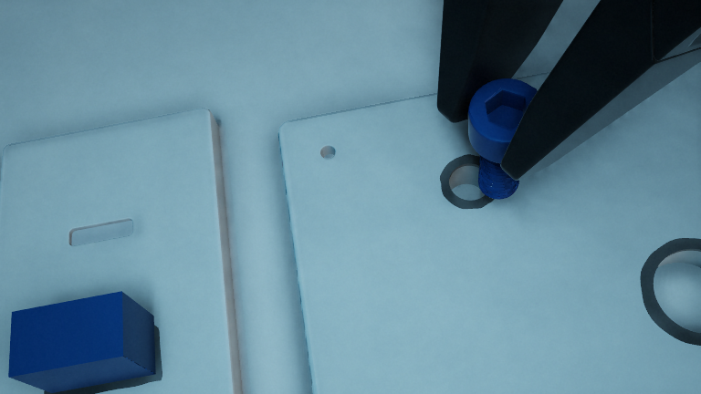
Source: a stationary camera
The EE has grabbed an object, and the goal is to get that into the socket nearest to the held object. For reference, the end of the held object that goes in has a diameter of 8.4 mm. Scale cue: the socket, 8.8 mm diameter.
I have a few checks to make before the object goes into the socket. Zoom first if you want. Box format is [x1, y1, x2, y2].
[430, 90, 600, 260]
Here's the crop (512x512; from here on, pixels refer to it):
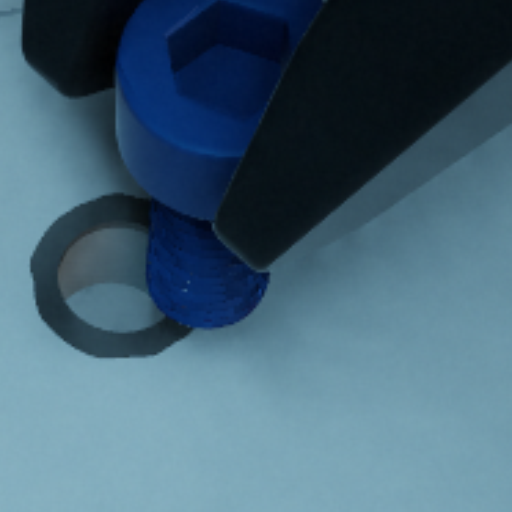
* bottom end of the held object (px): x=206, y=278
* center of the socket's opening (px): x=120, y=276
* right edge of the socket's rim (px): x=183, y=287
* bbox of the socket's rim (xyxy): [58, 221, 183, 332]
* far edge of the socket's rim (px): x=131, y=222
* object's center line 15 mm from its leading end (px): x=214, y=174
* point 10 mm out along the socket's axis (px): x=130, y=208
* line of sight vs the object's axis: 26°
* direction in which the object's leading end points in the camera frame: [0.16, 0.41, 0.90]
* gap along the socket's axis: 4.3 mm
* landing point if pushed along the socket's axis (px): x=200, y=306
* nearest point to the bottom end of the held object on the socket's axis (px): x=124, y=248
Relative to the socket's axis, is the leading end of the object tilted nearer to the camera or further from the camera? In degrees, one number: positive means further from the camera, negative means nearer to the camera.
+2
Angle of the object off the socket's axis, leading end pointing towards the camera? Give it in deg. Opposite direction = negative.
-2
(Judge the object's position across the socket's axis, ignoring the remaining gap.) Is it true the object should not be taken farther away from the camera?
No
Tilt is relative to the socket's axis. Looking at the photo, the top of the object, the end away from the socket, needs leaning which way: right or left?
right
